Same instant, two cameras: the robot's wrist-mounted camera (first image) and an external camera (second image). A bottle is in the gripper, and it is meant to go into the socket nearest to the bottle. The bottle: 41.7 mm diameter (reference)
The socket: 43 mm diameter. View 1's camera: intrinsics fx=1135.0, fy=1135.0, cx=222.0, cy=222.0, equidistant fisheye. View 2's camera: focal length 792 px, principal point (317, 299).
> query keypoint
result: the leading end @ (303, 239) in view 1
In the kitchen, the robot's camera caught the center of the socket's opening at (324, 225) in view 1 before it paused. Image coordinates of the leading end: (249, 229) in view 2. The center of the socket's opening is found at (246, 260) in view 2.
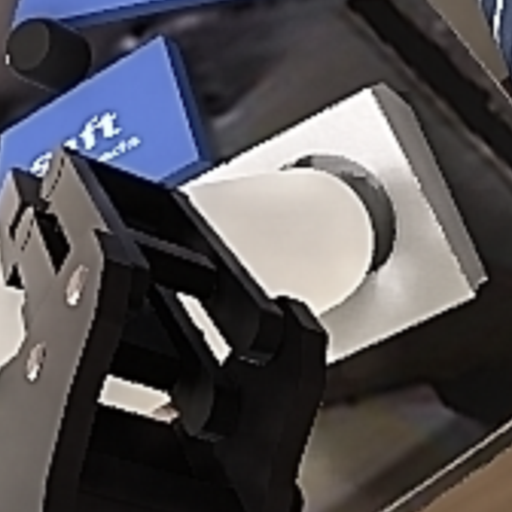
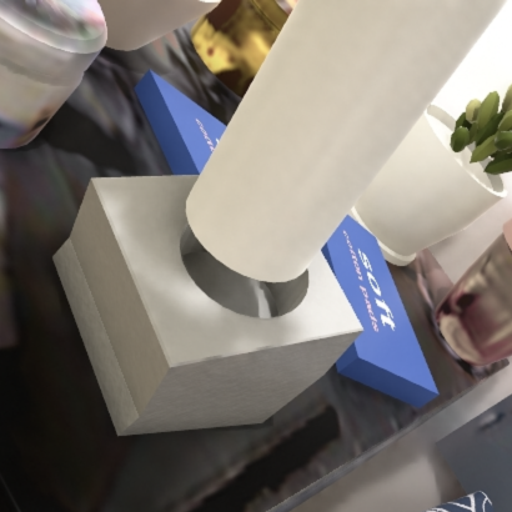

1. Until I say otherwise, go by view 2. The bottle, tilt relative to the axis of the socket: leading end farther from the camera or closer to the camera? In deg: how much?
Closer, 6 deg
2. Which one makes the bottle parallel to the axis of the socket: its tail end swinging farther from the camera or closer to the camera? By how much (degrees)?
Closer, 6 deg
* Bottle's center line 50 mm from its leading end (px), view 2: (332, 102)
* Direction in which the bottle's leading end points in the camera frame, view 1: [0.37, -0.10, 0.92]
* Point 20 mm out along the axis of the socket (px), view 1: (310, 237)
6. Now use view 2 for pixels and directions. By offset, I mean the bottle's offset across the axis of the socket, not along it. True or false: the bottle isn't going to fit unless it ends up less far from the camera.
True
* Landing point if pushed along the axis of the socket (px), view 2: (238, 247)
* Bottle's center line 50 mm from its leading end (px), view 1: (242, 262)
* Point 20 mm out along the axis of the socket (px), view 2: (272, 219)
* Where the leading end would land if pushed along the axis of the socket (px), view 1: (310, 234)
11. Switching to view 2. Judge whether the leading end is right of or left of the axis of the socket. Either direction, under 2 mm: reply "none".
Left
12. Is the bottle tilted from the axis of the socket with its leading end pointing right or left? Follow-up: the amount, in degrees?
Left, 1 deg
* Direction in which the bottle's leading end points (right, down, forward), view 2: [-0.49, 0.62, 0.61]
